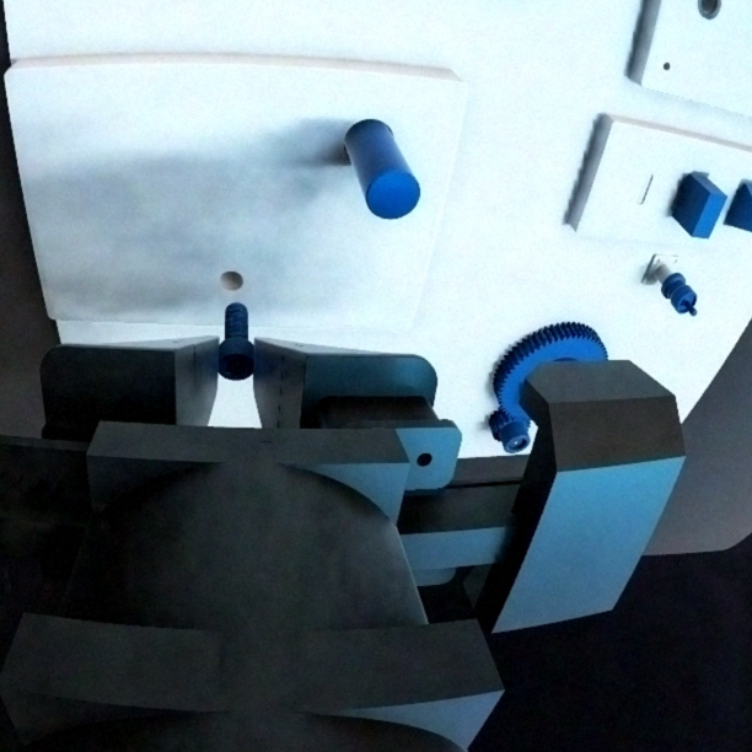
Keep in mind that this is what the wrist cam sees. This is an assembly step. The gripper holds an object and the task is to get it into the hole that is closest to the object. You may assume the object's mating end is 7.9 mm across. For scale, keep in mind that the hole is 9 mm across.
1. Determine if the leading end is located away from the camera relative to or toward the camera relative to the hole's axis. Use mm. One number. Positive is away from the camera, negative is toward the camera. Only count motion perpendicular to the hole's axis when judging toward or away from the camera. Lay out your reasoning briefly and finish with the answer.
Leading end at x=236, y=311, hole at x=230, y=281
Gap along the axis ≈ 18.4 mm
Pushed straight in, it lands at x=237, y=279
Its miss has a component of 1.9 px toward the camera
Scale that way ≈ 2.12 px/mm
Offset = 1.9 / 2.12 = 0.9 mm
Answer: -0.9
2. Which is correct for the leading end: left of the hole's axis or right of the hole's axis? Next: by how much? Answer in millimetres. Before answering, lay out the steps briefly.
Leading end at x=236, y=311, hole at x=230, y=281
Gap along the axis ≈ 18.4 mm
Pushed straight in, it lands at x=237, y=279
Its miss has a component of 6.1 px right
Scale that way ≈ 2.67 px/mm
Offset = 6.1 / 2.67 = 2.3 mm
Answer: Right, 2.3 mm
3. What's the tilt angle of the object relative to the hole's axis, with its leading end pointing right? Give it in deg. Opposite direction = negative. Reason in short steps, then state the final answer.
Leading end at x=236, y=311
20 mm back along its center line: x=236, y=350
If it were straight, that would be at x=235, y=351
The difference has a component of 0.3 px right
At about 3.09 px/mm, that's 0.3 / 3.09 = 0.1 mm
Its back end leans asin(0.1 / 20) = 0° that way
Answer: 0
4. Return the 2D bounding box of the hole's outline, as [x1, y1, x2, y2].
[218, 271, 242, 290]
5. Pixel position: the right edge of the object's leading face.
x=248, y=311
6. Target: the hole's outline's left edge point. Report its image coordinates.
x=218, y=281
